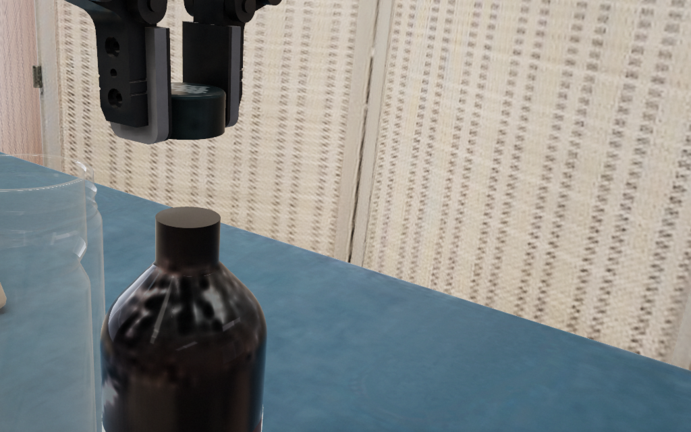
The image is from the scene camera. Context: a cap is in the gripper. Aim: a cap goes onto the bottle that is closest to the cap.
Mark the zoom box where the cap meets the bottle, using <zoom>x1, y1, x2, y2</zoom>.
<zoom>10, 50, 260, 300</zoom>
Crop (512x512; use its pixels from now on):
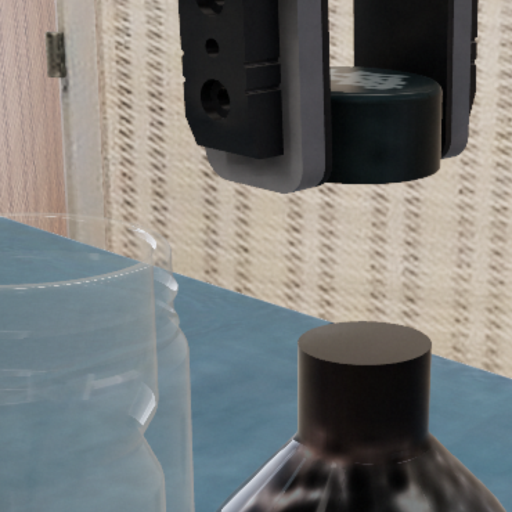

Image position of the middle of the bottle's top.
[365, 342]

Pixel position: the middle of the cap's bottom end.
[354, 164]

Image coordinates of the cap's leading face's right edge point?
[440, 167]

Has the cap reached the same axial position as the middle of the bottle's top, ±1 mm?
no

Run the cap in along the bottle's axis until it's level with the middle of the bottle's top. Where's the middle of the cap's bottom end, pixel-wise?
[352, 342]

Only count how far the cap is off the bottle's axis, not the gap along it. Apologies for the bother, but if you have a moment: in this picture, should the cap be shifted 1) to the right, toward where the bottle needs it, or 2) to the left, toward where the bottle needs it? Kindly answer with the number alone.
1

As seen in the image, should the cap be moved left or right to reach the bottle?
Right

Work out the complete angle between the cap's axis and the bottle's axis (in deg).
1 degree
